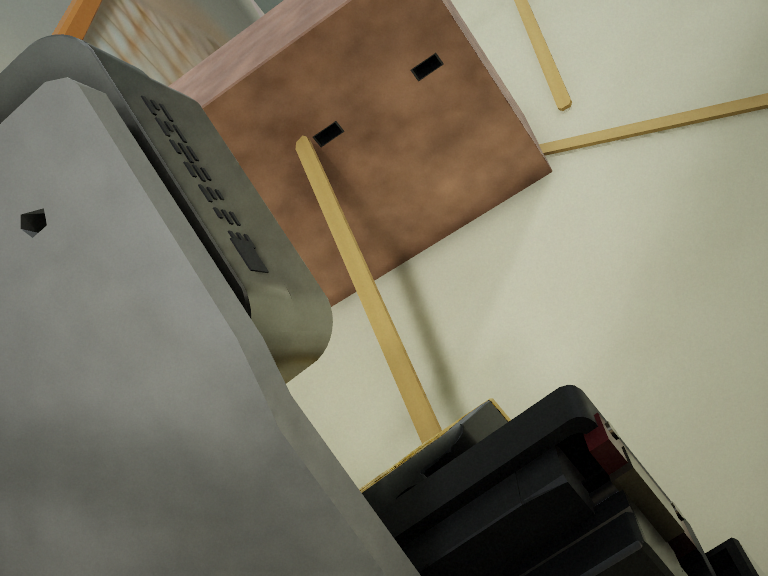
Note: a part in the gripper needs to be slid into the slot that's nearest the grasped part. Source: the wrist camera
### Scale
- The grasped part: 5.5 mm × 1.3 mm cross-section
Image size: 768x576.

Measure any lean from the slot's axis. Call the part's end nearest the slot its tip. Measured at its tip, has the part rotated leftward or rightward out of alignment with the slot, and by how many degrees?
Leftward, 14°
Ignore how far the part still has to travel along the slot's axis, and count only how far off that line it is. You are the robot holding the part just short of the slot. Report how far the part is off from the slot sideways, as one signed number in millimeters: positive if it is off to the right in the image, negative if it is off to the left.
-8.9 mm
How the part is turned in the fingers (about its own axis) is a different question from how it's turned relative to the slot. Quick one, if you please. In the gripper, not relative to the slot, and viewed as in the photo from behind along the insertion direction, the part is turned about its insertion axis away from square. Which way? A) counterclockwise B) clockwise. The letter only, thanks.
A
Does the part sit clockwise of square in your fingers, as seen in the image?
No
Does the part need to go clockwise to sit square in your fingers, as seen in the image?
Yes
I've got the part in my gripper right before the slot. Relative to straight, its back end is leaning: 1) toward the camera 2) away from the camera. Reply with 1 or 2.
2
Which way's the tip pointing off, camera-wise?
Toward the camera.
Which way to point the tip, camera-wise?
Away from the camera.
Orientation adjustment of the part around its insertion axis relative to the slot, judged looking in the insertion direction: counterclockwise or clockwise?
clockwise
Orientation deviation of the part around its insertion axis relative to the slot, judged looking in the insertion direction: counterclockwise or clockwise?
counterclockwise
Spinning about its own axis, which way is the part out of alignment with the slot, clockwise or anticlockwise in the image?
It's out anticlockwise.
